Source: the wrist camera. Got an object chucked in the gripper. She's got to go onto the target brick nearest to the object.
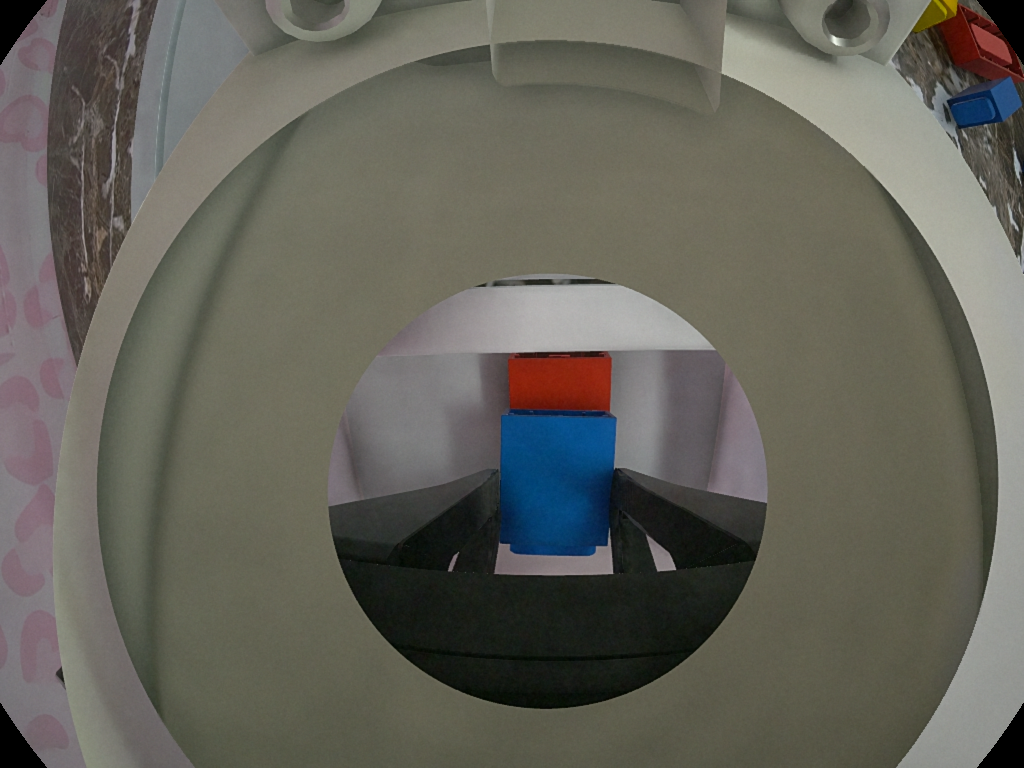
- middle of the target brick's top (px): (560, 417)
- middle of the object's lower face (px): (555, 469)
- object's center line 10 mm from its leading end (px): (556, 478)
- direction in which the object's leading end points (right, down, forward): [0.08, -0.05, 1.00]
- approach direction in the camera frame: [0.08, -0.30, 0.95]
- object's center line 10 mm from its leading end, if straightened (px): (555, 486)
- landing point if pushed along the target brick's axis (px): (555, 459)
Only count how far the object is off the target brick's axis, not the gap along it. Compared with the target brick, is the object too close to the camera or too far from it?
Too far
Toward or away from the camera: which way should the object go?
Toward the camera
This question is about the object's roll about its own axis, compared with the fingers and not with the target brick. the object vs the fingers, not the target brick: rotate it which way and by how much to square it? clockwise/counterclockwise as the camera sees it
counterclockwise, 2°
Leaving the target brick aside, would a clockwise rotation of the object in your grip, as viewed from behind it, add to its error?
Yes
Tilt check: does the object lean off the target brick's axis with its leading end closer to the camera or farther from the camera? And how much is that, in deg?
14 degrees farther
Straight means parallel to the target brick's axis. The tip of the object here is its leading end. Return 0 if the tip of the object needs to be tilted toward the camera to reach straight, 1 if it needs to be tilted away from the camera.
0
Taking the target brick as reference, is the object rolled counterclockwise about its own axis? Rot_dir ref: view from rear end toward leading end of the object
no
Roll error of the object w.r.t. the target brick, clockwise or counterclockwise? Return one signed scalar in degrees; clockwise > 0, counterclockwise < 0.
2
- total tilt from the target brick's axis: 15 degrees
